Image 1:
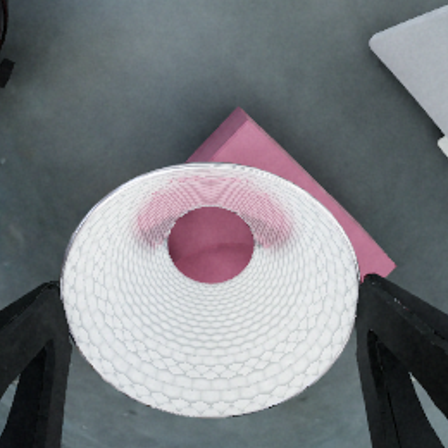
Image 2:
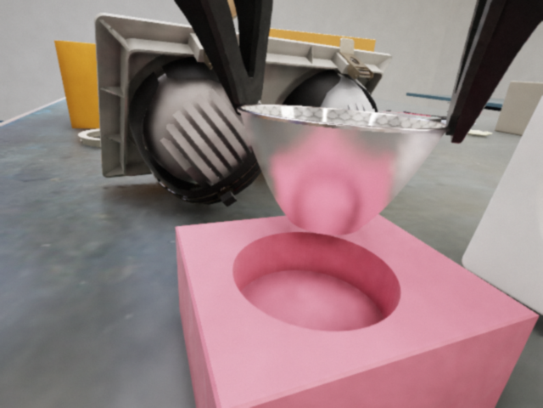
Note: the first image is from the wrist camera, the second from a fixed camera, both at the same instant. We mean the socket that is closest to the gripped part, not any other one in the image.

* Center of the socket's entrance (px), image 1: (229, 307)
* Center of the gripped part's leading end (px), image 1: (210, 246)
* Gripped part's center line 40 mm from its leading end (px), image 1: (210, 313)
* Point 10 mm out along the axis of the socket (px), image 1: (230, 323)
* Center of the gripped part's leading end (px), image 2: (323, 218)
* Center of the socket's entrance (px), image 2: (314, 270)
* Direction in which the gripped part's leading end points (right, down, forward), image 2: [-0.07, 0.94, 0.35]
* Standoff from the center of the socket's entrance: 5.8 mm
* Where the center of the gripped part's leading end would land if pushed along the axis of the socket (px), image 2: (322, 231)
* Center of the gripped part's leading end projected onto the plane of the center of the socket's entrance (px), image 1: (210, 238)
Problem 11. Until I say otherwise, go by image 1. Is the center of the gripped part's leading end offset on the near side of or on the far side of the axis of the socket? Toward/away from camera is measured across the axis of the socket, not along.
Near side
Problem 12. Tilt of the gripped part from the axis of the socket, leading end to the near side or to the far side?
Far side
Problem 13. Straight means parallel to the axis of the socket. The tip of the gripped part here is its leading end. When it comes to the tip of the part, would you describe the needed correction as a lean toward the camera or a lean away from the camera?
Toward
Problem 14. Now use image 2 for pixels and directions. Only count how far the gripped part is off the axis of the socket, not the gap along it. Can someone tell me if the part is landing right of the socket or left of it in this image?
It's landing right of it.
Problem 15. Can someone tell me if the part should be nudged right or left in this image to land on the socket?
It should be nudged left.
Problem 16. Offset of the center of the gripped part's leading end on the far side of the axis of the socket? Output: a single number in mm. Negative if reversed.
29.2
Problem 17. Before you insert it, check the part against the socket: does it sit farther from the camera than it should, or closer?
Farther
